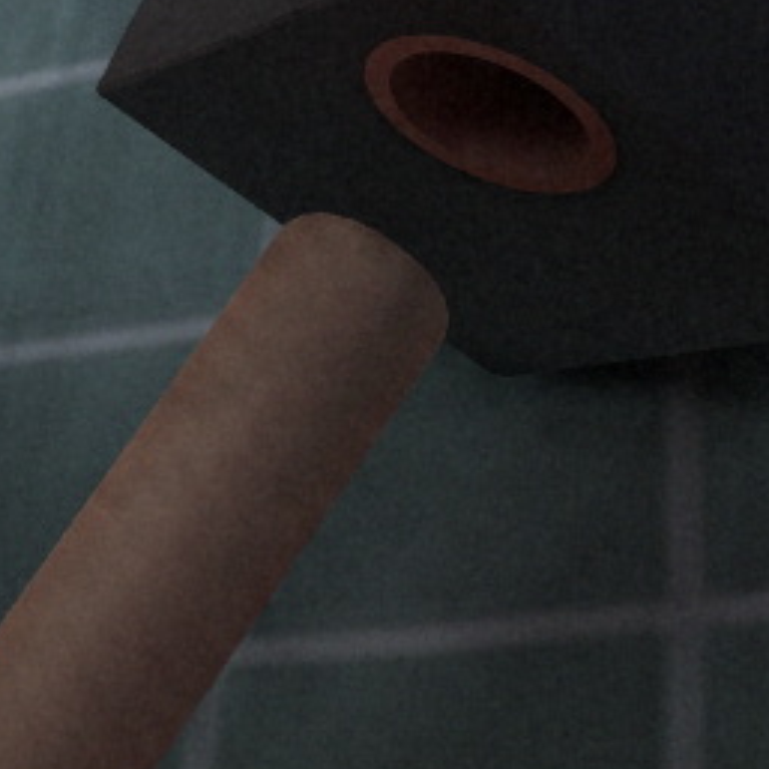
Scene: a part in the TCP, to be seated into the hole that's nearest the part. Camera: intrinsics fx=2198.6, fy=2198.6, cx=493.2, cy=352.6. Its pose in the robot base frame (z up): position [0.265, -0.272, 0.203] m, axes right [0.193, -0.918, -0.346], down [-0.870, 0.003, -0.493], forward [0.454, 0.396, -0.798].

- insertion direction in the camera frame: [0.35, -0.86, 0.38]
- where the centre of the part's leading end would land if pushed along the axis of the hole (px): (431, 145)
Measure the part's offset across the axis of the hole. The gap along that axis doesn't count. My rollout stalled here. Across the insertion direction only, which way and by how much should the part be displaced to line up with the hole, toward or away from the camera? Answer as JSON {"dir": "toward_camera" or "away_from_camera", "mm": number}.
{"dir": "toward_camera", "mm": 8.6}
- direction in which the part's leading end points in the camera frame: [0.53, -0.80, 0.27]
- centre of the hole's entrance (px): (489, 117)
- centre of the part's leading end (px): (382, 256)
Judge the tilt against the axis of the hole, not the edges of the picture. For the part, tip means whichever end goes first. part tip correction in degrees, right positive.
-10
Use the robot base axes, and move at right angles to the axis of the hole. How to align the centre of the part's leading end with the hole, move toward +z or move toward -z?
+z
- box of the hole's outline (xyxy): [389, 52, 590, 178]
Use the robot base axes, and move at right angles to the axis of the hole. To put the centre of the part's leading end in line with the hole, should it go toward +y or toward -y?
-y
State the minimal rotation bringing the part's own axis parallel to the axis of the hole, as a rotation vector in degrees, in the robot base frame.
[0, 0, 12]
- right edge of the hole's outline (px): (587, 161)
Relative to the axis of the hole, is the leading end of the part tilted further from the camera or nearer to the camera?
nearer
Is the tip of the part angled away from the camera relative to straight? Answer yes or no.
no
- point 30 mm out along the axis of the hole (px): (342, 454)
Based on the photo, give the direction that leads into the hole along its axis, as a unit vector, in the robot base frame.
[0.98, -0.18, 0.00]
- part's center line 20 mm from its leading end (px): (240, 461)
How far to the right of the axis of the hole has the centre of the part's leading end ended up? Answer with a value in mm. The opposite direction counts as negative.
-3.3
